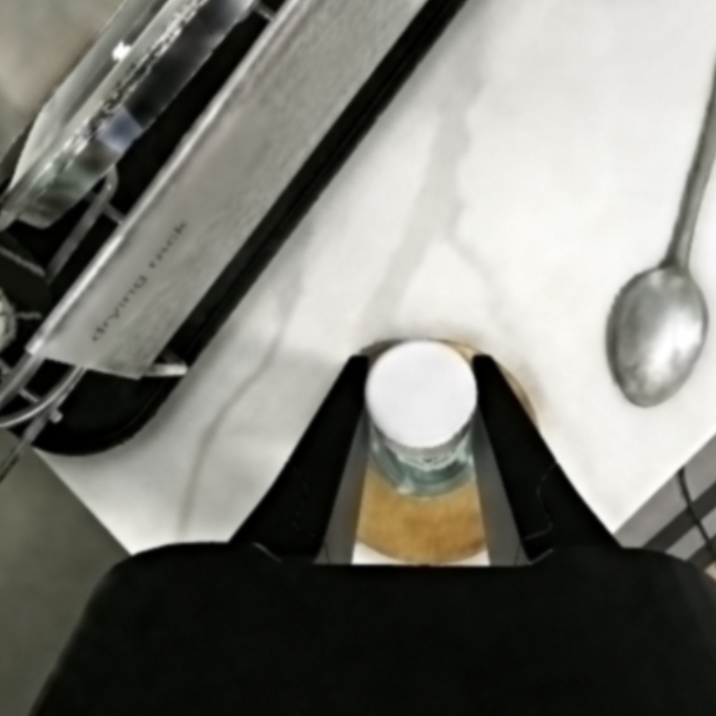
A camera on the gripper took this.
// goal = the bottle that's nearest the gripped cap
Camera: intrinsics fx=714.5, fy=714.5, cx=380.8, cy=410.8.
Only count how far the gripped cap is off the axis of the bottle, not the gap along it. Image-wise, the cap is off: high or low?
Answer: High

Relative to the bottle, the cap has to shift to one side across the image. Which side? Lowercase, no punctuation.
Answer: right

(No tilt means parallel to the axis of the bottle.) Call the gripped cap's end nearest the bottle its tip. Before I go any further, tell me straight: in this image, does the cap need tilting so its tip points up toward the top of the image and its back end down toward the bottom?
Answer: Yes

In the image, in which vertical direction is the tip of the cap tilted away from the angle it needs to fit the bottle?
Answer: Down

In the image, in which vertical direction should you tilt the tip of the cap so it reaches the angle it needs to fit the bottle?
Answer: Up
